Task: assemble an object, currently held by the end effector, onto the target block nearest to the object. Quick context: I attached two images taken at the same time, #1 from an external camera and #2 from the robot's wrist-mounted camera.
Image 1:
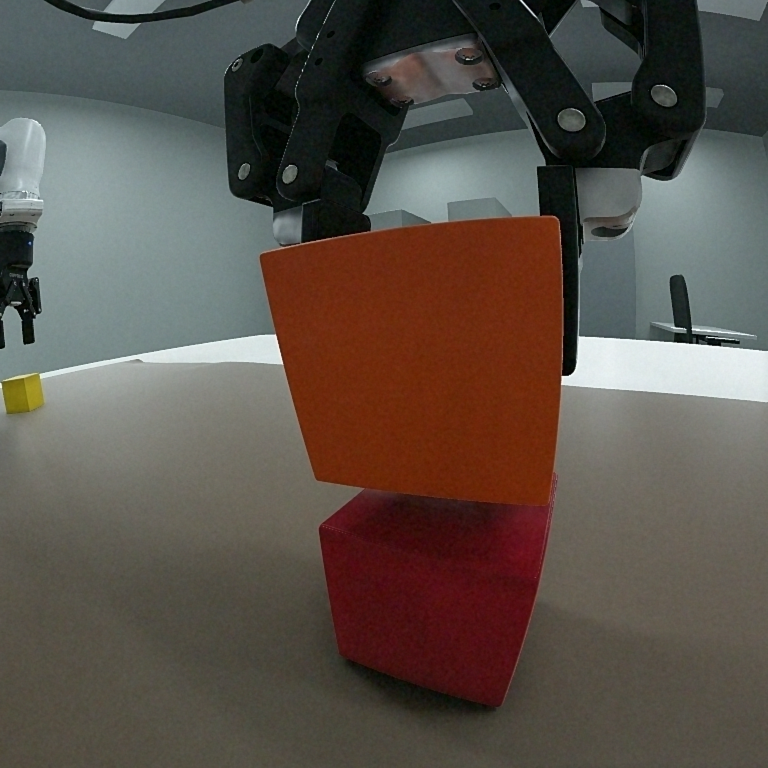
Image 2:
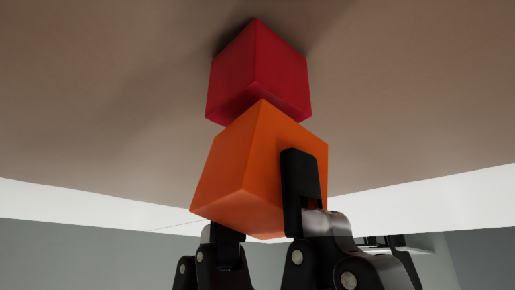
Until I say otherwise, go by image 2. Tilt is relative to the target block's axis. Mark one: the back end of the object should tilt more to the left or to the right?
right

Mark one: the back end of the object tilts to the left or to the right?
left

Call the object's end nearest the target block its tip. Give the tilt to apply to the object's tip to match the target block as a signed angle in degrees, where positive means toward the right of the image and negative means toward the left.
-9.4°

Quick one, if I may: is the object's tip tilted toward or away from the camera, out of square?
Away

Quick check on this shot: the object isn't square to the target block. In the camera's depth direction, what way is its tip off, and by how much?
Away from the camera, 9.2°

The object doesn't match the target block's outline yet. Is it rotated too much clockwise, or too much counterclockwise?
It's rotated too much counterclockwise.

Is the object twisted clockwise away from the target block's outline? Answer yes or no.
No

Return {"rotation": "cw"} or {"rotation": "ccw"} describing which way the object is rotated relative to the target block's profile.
{"rotation": "ccw"}

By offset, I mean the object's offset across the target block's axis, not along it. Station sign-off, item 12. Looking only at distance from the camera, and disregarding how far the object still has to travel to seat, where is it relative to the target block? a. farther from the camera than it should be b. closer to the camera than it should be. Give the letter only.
a

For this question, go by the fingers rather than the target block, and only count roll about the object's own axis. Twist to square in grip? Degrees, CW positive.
+8.4°

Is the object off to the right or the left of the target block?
It's off to the right.
